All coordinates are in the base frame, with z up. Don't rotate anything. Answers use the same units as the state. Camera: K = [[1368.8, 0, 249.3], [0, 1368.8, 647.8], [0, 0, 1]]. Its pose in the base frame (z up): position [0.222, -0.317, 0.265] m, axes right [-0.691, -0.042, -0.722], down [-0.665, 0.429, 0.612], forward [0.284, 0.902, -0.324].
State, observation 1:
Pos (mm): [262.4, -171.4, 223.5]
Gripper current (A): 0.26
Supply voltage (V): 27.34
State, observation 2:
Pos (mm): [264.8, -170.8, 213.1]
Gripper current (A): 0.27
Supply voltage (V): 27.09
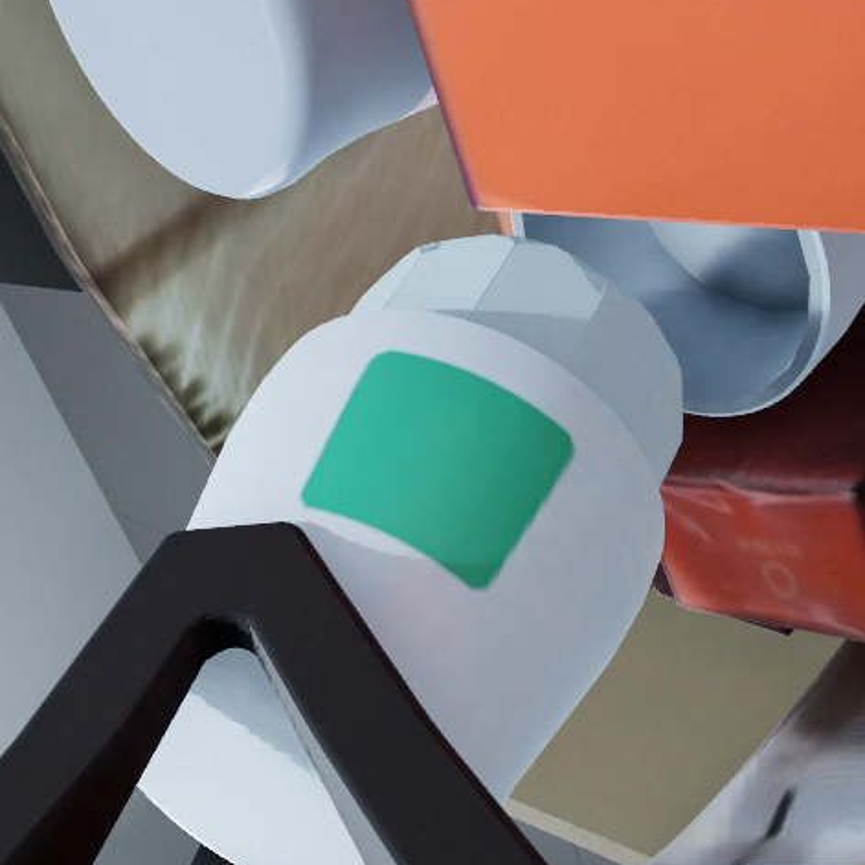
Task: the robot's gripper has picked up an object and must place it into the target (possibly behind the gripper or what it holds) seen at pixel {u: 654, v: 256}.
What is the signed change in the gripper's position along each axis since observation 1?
[2.4, 0.6, -10.4]
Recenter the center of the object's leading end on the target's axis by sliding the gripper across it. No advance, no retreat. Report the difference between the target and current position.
[-0.1, -2.9, 0.0]
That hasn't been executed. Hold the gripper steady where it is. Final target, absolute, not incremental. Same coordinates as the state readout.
[264.8, -170.8, 213.1]
